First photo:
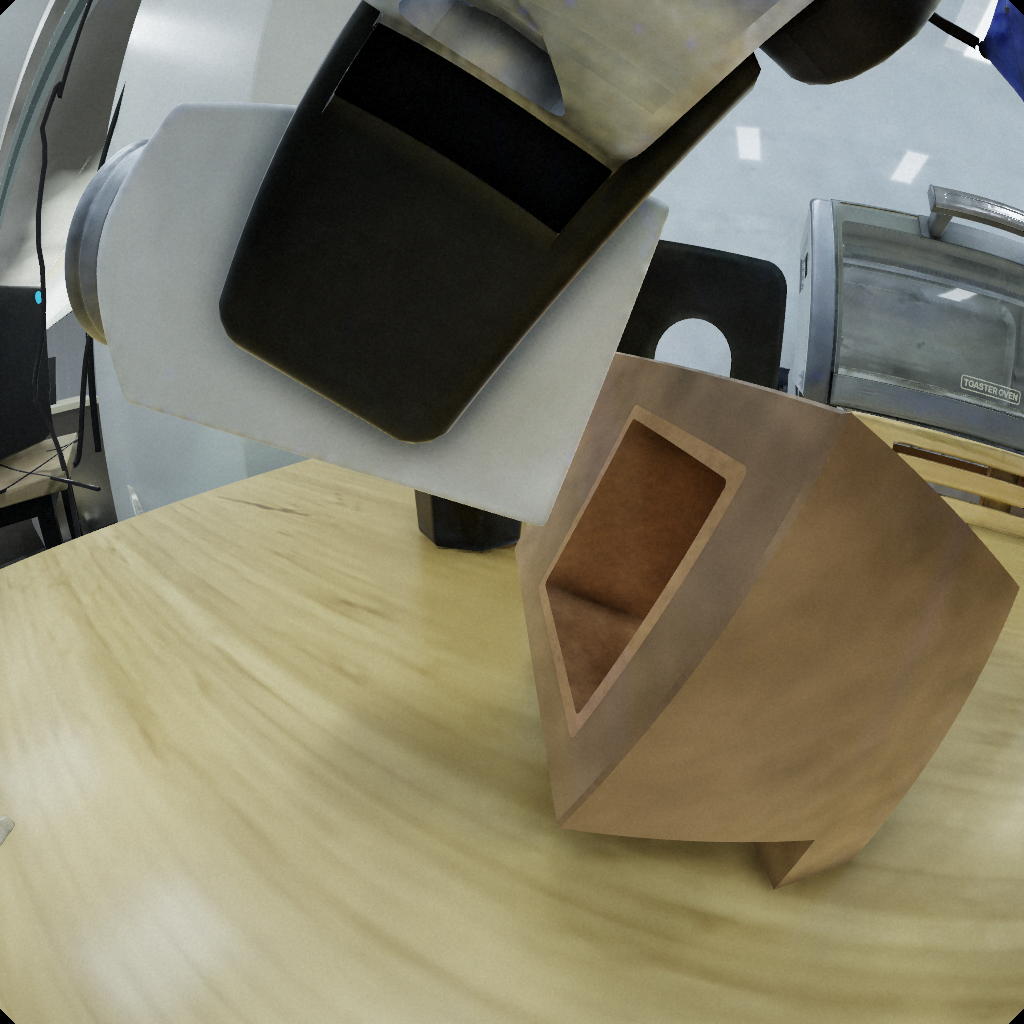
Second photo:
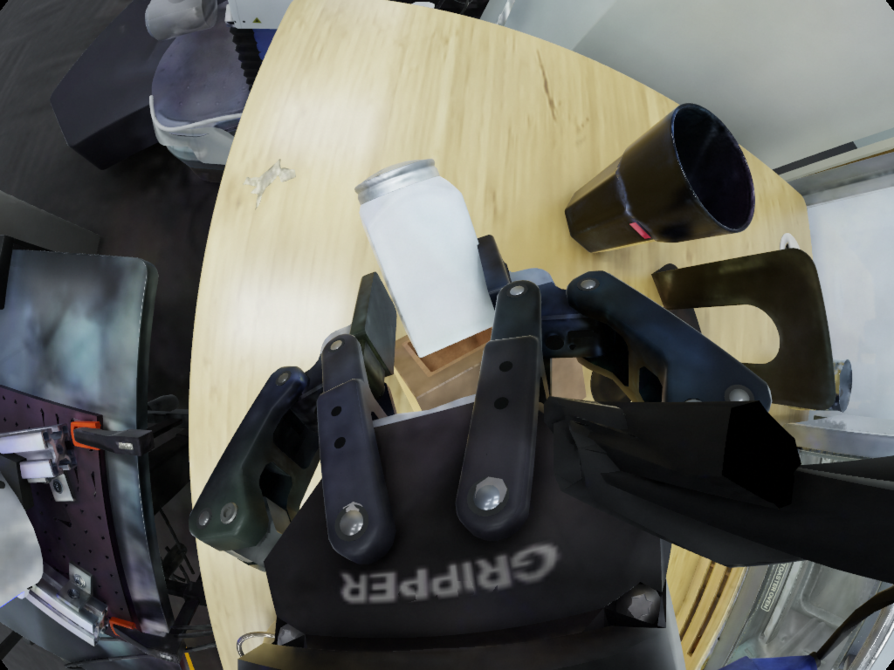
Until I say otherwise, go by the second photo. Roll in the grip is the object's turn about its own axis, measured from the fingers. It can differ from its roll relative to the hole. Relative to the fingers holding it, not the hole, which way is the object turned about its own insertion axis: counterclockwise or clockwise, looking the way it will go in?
Counterclockwise

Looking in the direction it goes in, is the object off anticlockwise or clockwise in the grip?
anticlockwise

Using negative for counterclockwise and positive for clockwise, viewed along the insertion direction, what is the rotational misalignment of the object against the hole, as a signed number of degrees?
+7°

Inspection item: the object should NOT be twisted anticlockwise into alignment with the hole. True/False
False

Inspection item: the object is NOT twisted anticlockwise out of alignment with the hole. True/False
True

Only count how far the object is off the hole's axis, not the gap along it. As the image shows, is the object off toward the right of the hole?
Yes

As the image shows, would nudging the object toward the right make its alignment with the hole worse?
Yes

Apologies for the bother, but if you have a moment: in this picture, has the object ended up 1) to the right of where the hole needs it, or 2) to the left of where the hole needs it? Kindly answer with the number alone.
1

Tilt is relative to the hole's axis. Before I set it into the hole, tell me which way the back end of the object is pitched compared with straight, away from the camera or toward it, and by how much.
Away from the camera by 7°

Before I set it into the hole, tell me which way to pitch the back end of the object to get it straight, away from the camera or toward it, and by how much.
Toward the camera by 7°

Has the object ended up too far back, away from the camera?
No

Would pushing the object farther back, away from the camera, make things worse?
No

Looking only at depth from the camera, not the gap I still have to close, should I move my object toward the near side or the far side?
Toward the far side.
